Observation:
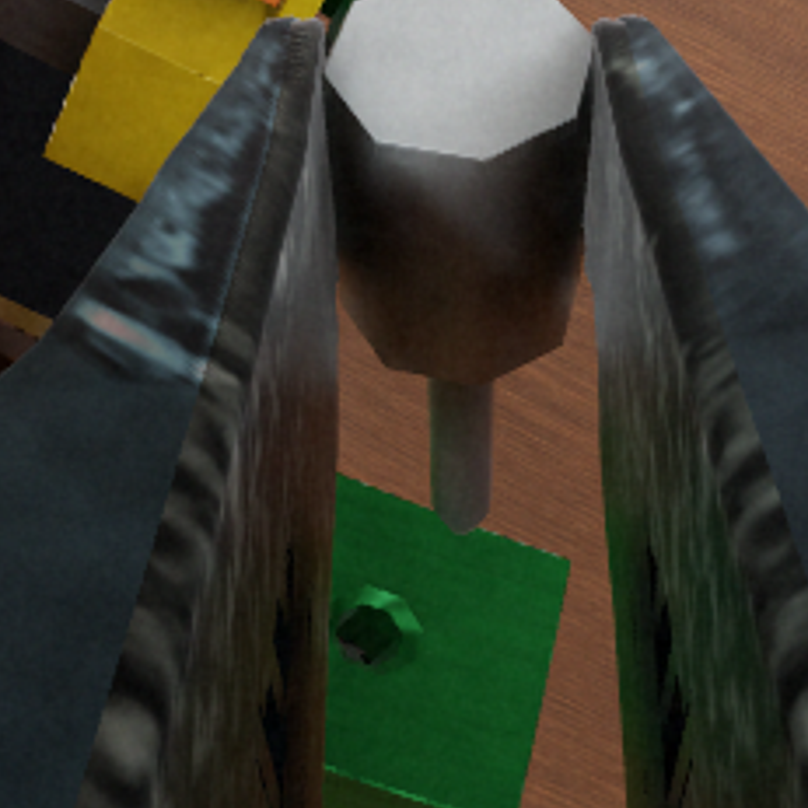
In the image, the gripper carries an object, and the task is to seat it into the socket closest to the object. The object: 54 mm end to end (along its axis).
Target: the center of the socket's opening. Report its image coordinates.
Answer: [374, 630]
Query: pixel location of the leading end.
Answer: [461, 526]
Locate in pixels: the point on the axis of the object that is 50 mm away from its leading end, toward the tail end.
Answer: [460, 104]
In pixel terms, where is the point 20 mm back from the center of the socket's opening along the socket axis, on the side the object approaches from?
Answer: [469, 541]
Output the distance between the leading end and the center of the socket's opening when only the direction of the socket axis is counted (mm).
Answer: 19.5 mm
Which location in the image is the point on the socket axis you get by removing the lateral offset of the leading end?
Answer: [466, 544]
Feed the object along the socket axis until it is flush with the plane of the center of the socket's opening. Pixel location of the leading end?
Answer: [370, 613]
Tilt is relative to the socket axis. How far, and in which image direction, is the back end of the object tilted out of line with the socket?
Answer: 23° to the left
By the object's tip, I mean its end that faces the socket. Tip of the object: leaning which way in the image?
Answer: Right
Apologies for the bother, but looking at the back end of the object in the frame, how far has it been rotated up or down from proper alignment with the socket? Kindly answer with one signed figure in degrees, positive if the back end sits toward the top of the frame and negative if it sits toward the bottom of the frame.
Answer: +3°
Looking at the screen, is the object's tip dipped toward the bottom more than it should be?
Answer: Yes
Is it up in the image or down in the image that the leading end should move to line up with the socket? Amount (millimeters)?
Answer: Down, 1.6 mm
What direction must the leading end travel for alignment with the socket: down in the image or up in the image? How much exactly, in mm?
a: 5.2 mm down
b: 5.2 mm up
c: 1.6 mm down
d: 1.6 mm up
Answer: c
